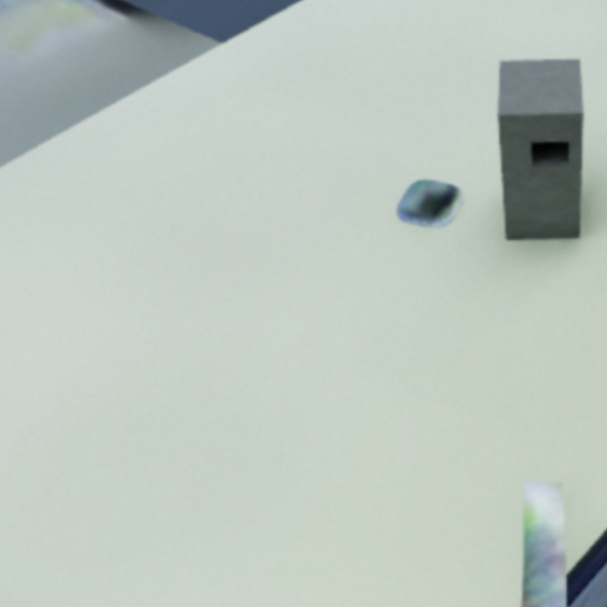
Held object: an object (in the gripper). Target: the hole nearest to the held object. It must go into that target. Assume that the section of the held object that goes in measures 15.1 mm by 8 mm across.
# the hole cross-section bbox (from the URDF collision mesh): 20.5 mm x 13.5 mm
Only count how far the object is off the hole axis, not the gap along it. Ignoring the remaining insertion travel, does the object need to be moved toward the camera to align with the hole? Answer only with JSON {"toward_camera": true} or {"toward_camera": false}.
{"toward_camera": true}
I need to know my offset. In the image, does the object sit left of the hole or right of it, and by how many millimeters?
Left of it, 5.5 mm
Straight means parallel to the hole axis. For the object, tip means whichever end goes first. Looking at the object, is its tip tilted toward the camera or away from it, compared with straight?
away
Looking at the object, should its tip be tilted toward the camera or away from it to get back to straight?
toward
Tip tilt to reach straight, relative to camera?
14° toward the camera.
